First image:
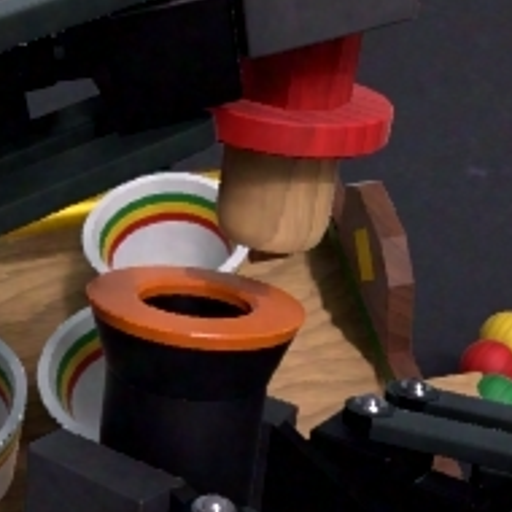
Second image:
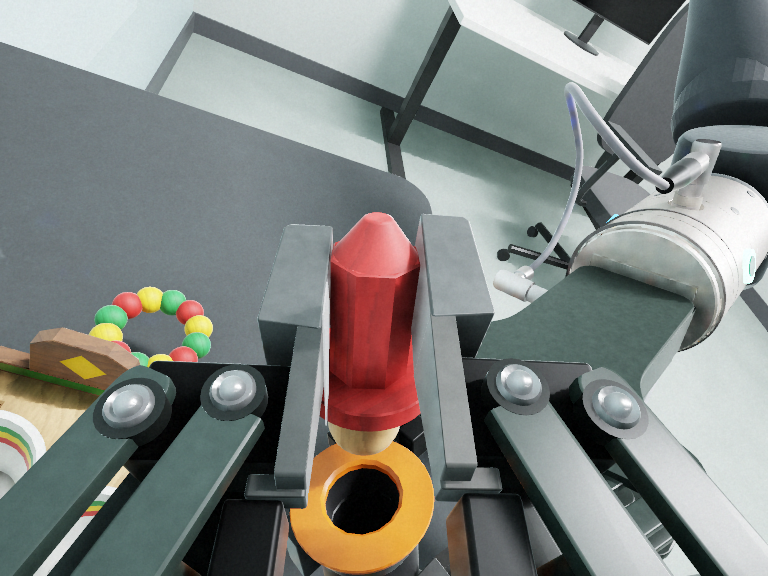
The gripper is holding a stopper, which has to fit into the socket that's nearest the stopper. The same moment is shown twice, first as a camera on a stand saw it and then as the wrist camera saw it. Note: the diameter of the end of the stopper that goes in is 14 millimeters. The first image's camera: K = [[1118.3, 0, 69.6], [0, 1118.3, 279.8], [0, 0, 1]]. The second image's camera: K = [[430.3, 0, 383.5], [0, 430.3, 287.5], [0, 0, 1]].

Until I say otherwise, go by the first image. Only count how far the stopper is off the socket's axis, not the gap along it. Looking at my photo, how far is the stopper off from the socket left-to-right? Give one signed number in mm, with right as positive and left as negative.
+8 mm
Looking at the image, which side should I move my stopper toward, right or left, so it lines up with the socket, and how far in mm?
Left, 8 mm
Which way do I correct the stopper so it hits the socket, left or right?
left
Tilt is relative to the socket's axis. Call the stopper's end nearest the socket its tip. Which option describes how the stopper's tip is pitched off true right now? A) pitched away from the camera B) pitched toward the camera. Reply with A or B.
A
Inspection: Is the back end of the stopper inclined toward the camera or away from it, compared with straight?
The back end is inclined 7.9° toward the camera.
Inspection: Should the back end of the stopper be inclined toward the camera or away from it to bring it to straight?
The back end should be inclined 7.9° away from the camera.
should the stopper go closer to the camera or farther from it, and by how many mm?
closer to the camera, 2 mm
